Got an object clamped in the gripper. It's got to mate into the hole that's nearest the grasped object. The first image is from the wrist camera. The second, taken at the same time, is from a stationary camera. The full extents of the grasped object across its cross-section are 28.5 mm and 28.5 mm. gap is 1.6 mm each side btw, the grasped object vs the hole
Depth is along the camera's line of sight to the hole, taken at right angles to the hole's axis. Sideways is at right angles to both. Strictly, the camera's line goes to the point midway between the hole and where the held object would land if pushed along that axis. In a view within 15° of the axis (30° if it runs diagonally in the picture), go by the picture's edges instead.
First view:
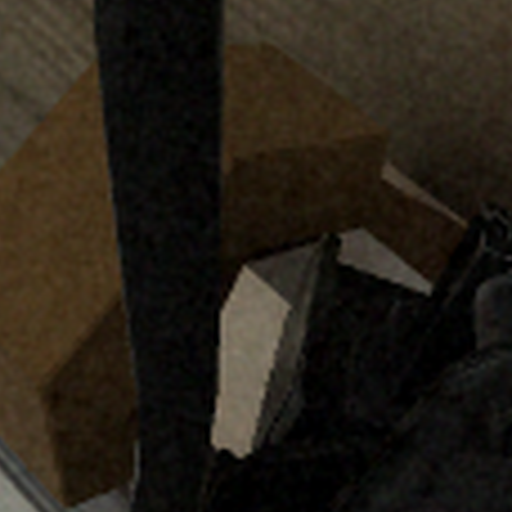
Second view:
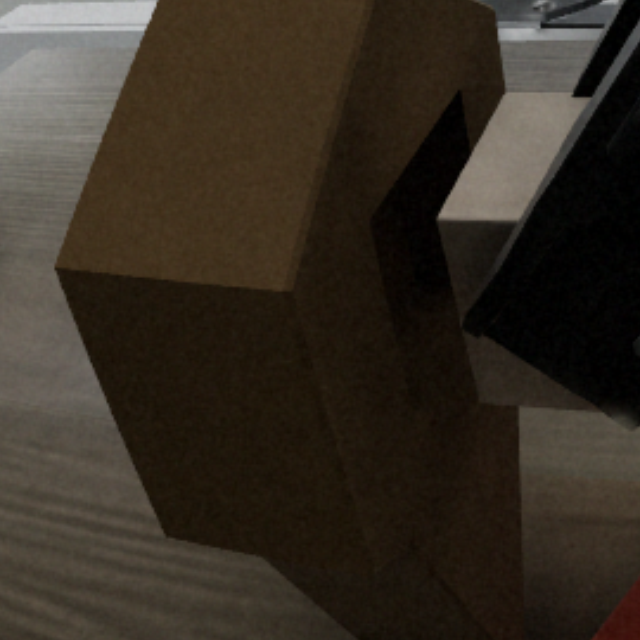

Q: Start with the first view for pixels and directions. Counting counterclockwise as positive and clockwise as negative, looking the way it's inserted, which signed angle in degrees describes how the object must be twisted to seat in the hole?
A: -3°
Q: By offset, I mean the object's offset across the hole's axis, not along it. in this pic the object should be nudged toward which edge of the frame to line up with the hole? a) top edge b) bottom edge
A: b
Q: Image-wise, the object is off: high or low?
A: High
